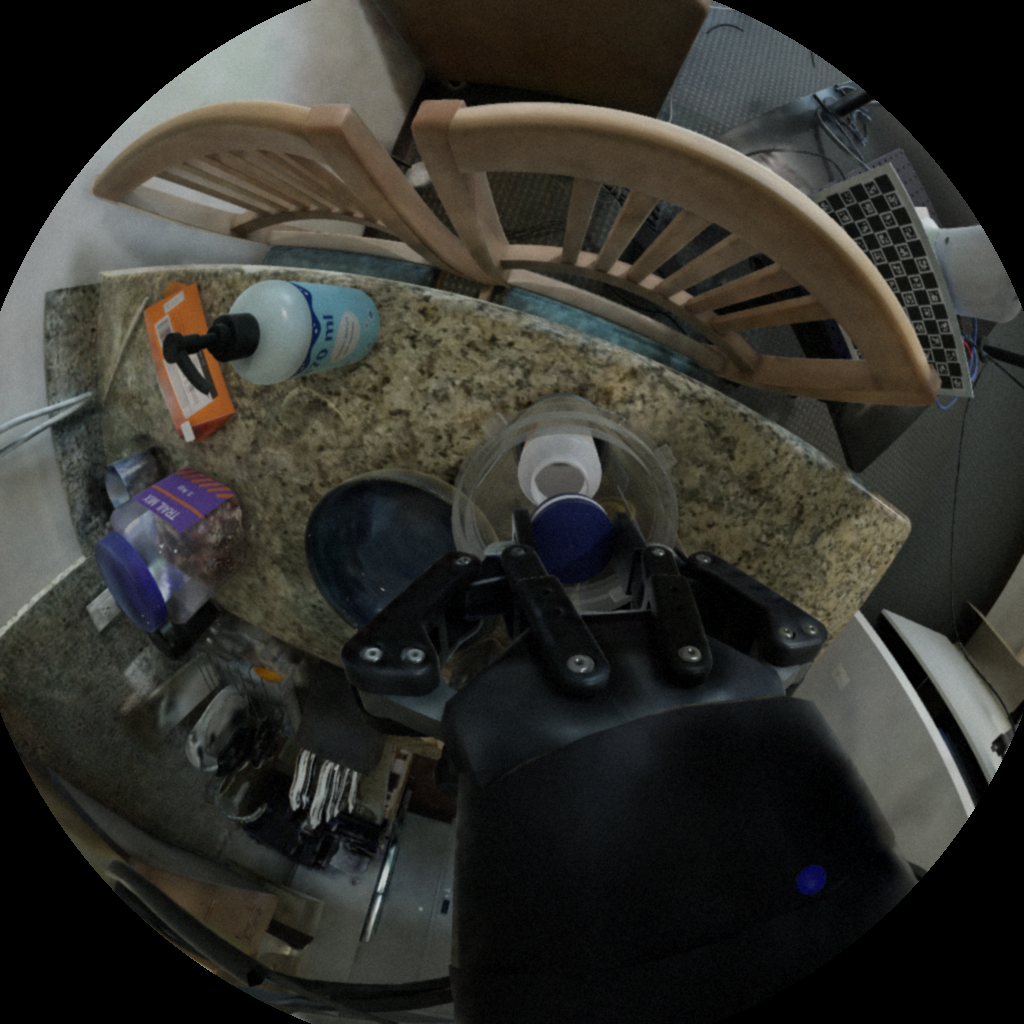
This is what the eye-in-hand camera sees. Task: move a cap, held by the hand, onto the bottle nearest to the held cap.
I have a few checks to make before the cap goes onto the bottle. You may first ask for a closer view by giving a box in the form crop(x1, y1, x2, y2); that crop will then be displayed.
crop(480, 380, 680, 580)
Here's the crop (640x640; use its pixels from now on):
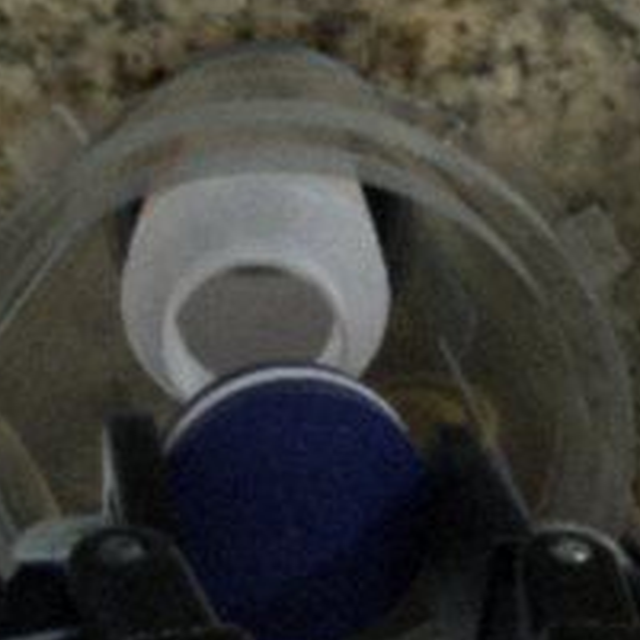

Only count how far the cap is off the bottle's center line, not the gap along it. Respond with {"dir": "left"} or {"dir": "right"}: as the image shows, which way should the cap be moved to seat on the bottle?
{"dir": "left"}

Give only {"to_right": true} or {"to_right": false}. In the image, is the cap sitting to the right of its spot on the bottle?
{"to_right": true}

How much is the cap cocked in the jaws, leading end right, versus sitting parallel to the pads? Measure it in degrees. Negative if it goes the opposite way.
1

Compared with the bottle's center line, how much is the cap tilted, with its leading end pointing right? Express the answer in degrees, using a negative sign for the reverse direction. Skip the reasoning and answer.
-8

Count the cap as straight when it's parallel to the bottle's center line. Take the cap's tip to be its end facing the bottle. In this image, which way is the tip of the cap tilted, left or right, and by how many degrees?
Left, 8 degrees

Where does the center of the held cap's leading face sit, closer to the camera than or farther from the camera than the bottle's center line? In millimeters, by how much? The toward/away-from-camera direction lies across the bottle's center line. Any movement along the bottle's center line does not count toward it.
farther, 8.0 mm

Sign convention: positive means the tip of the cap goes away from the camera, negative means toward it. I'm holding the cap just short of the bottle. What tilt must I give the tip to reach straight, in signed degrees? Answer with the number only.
-10

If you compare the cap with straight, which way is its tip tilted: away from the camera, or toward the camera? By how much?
Away from the camera, 10 degrees

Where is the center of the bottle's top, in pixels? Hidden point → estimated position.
[255, 346]

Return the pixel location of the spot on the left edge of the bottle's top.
[161, 348]

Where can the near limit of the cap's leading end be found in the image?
[277, 359]

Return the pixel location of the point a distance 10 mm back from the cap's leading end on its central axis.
[293, 518]

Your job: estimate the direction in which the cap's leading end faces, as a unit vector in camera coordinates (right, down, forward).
[-0.01, -0.29, 0.96]

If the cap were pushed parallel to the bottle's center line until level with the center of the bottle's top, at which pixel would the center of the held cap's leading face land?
[278, 388]

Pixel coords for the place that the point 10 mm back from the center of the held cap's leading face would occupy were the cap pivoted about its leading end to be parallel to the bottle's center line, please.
[283, 529]
